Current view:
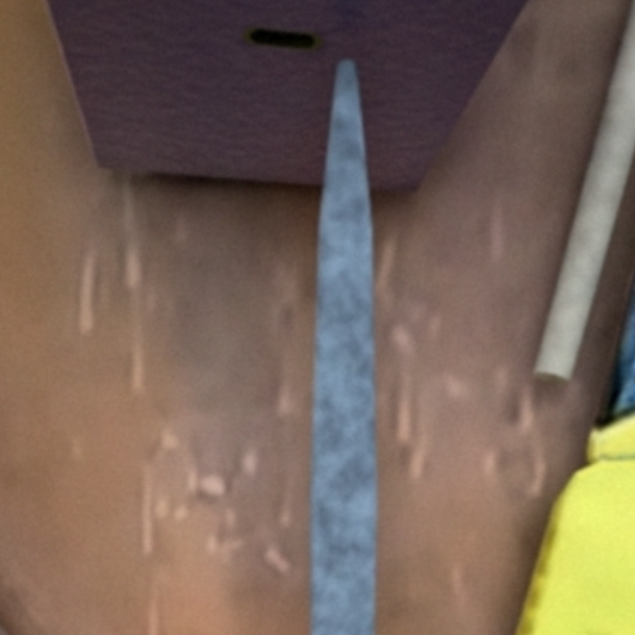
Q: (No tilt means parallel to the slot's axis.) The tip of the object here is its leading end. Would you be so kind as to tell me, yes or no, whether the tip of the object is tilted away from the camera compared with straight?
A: Yes
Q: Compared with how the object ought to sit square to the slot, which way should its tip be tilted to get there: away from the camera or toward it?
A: Toward it
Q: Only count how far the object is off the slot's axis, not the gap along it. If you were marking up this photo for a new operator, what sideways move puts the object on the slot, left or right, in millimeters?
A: Left, 6 mm
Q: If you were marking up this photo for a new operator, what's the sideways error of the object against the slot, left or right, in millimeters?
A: Right, 6 mm
